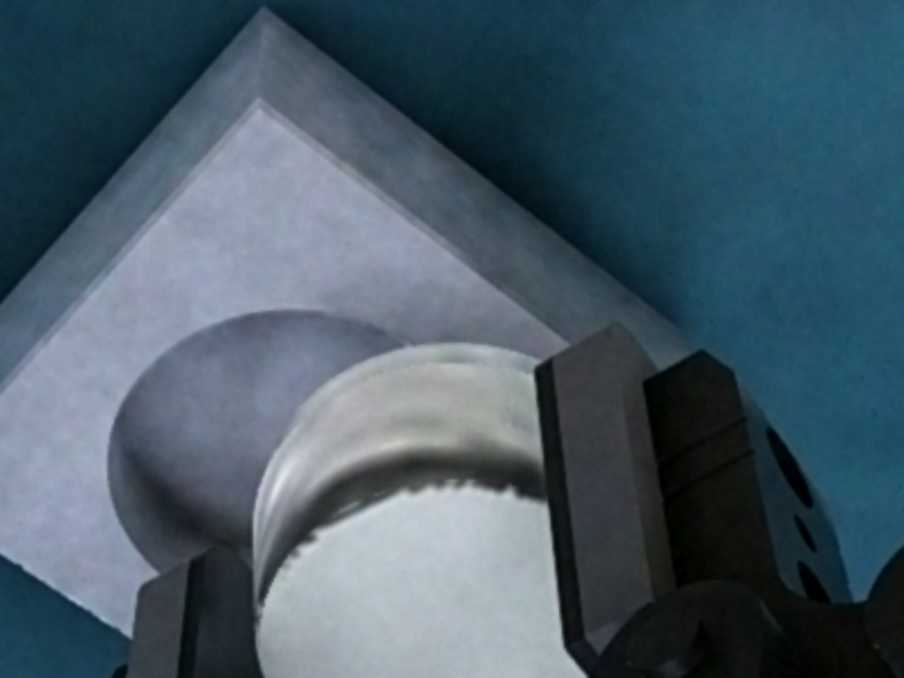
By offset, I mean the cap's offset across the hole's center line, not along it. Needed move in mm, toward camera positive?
-10.9 mm
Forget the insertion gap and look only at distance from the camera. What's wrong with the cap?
Too close to the camera.
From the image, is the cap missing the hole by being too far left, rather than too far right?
No
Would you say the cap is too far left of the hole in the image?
No
